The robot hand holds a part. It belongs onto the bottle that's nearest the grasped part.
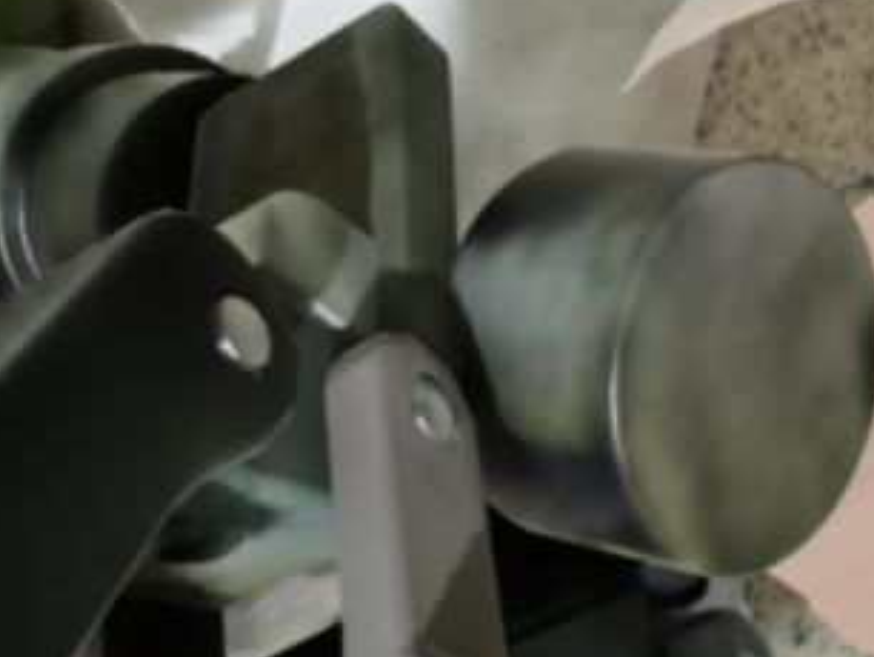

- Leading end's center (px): (572, 336)
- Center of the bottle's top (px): (233, 213)
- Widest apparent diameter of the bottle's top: 284 px
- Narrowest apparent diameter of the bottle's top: 258 px
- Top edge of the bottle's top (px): (257, 73)
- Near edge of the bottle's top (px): (99, 190)
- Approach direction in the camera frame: [-0.58, -0.01, 0.81]
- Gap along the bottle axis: 34.4 mm
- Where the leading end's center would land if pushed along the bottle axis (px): (359, 297)
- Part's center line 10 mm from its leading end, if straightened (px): (649, 350)
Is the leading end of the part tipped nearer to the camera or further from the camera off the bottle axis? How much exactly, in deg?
11 degrees nearer
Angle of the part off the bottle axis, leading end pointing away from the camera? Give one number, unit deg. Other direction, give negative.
-11
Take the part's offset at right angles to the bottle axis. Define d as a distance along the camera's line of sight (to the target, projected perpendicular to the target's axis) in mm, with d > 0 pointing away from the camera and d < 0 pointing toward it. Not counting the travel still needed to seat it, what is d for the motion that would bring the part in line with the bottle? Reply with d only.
-13.8
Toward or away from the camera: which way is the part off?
Away from the camera
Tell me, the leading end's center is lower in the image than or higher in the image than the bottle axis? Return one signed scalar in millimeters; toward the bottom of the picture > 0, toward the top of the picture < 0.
5.7
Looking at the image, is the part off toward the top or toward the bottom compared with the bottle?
It's off toward the bottom of the image.
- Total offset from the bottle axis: 14.9 mm
